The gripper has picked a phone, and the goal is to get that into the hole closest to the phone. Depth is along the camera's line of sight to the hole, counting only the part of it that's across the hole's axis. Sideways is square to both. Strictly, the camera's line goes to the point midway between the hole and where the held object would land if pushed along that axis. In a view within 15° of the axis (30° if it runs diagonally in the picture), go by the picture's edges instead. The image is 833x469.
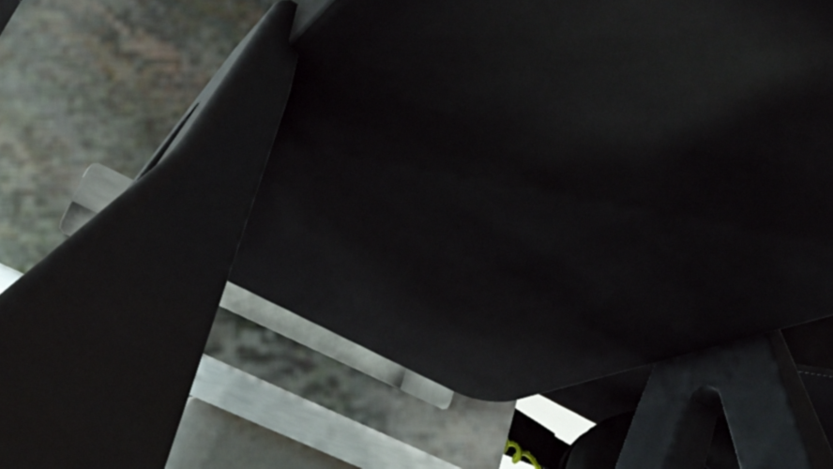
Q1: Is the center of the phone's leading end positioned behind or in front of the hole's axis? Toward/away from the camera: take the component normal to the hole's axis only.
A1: Behind
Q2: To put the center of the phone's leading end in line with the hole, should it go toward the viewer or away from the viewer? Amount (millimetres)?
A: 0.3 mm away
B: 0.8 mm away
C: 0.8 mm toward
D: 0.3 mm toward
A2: C
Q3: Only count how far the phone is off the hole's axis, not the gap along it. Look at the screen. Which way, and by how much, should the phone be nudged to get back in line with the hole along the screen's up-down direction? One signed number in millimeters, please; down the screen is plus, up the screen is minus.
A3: -5.1 mm
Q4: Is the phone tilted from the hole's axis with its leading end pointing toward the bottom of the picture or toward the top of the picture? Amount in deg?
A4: Down, 1 degree
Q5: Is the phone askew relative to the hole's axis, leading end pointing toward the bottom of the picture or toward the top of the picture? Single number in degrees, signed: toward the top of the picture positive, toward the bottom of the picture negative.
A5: -1
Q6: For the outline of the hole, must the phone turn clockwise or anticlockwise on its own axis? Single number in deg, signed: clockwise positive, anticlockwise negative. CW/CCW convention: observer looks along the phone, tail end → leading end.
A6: 0
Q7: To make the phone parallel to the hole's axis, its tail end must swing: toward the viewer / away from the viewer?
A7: Toward
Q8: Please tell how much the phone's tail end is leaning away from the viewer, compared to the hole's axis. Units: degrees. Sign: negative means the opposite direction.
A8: +6
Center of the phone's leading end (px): (321, 303)
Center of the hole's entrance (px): (279, 292)
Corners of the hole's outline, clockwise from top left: (91, 159), (467, 345), (448, 411), (55, 229)
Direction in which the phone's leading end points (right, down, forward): [-0.52, 0.33, 0.79]
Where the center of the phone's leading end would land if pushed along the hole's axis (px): (294, 315)
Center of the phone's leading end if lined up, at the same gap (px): (305, 278)
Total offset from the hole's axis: 5.2 mm
